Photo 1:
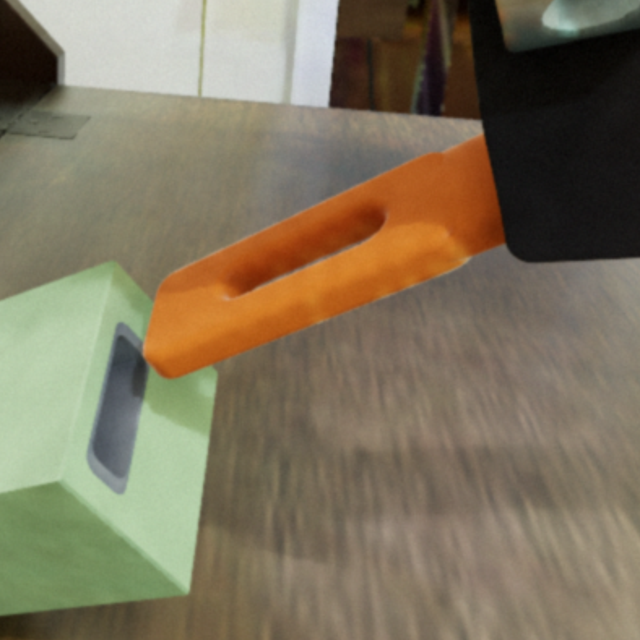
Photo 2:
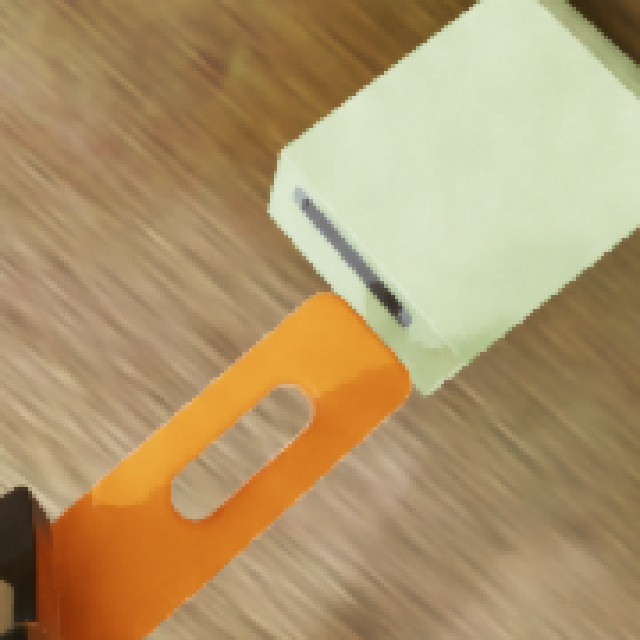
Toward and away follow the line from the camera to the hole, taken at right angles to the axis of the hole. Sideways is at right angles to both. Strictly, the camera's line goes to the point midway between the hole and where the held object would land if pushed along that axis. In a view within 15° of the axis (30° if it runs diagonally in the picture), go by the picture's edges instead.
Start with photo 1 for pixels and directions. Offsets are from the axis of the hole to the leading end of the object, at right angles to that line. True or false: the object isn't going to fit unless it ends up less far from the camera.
True
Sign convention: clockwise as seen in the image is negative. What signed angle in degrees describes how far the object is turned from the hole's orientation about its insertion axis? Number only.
-6.1
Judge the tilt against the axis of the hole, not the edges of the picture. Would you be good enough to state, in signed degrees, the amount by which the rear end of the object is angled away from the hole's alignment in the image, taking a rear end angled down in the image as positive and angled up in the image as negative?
-5.9°
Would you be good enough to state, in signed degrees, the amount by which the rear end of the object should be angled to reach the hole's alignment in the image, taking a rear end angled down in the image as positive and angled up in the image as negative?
+5.9°
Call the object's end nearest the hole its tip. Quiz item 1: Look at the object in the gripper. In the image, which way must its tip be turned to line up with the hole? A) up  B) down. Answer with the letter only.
A
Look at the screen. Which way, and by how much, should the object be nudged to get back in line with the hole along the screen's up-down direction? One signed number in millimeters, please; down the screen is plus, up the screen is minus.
+9.1 mm
